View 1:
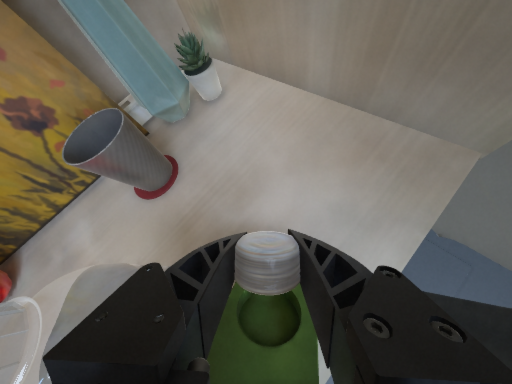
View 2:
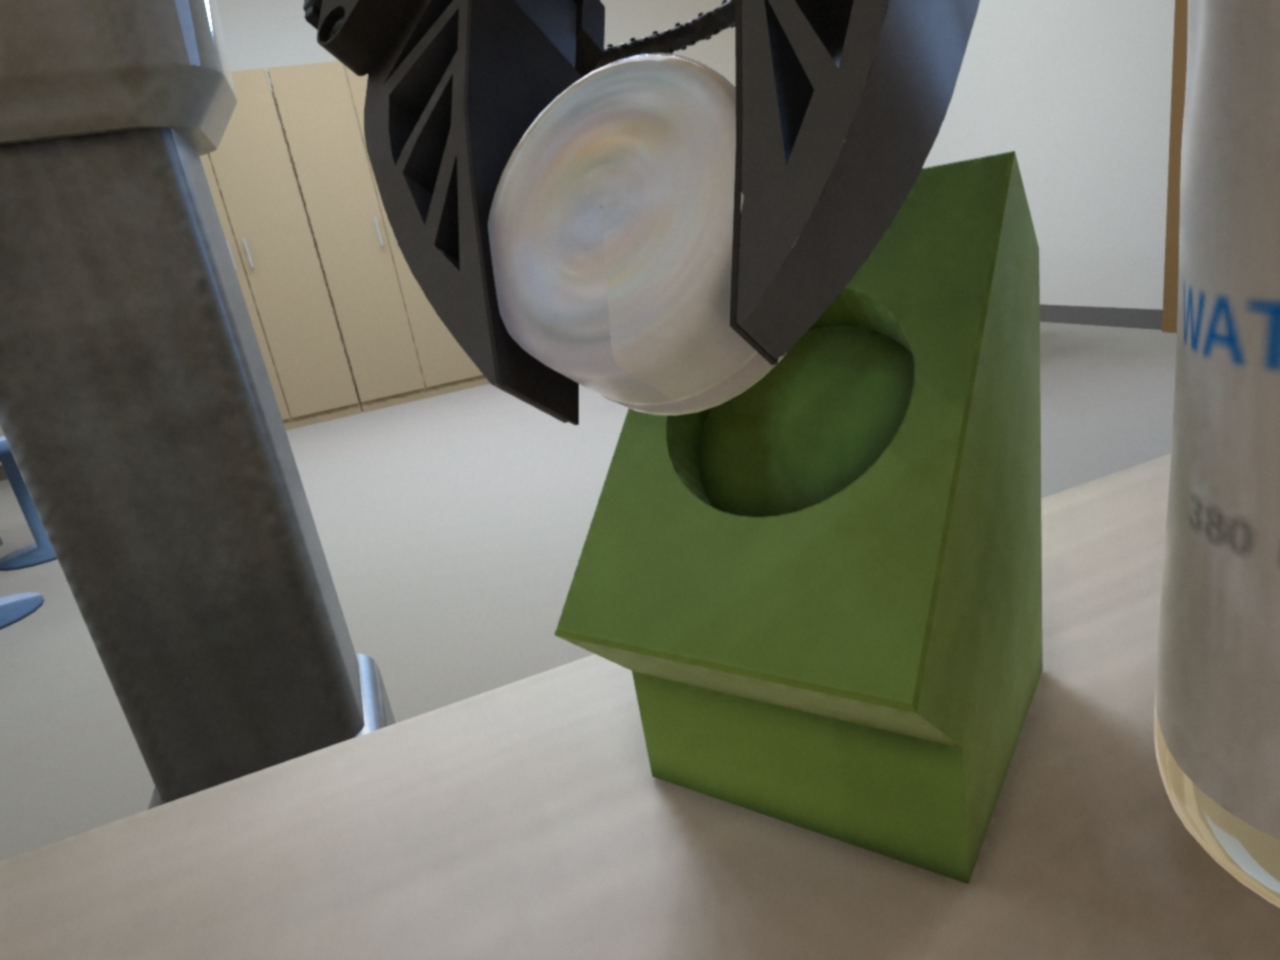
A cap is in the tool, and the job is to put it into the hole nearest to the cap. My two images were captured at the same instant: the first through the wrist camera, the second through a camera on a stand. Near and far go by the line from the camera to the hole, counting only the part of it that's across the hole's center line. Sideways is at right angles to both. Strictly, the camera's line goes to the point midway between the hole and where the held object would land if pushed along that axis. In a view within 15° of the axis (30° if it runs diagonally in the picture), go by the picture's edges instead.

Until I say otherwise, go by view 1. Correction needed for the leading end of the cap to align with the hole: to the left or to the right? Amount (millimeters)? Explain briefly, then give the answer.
Leading end at [267, 272], hole at [268, 307]
Gap along the axis ≈ 33.3 mm
Pushed straight in, it lands at [267, 308]
Its miss has a component of 0.7 px to the left
Scale that way ≈ 1.44 px/mm
Offset = 0.7 / 1.44 = 0.5 mm
So: right, 0.5 mm

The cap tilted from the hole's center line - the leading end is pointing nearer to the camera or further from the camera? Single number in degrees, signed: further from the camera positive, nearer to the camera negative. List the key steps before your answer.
If it were straight, the cap would be seen about 42° from end-on
It's seen about 59° from end-on
Its back end leans 59 - 42 = 17° further from the camera, so its leading end points nearer to the camera
So: -17

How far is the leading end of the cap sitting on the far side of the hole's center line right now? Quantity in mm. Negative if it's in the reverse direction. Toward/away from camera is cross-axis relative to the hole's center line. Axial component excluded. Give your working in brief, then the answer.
View 1: leading end at [267, 272], hole at [268, 307]
View 2: leading end at [687, 270], hole at [779, 395]
Let g be the gap along the axis, d the offset away from view 1's camera, and s the offset to the right in view 1
s ≈ -0.5 mm
In view 1 it looks 17.8 mm out along the axis: 0.55 g + 0.84 d = 17.8
In view 2 it looks 21.5 mm out along the axis: 0.64 g - 0.66 d + 0.4 s = 21.5
Solving: g = 33.3 mm, d = -0.6 mm
So: -0.6

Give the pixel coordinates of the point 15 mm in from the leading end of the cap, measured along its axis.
[267, 249]

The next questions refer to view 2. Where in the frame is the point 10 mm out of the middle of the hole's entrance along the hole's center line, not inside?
[754, 364]

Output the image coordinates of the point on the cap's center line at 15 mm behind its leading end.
[628, 226]

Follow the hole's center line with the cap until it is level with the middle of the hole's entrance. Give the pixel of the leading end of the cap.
[782, 392]

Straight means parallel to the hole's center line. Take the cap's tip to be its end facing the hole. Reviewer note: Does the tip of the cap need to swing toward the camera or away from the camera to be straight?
The tip needs to swing 15° toward the camera.

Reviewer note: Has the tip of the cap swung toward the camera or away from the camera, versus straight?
The tip has swung 15° away from the camera.
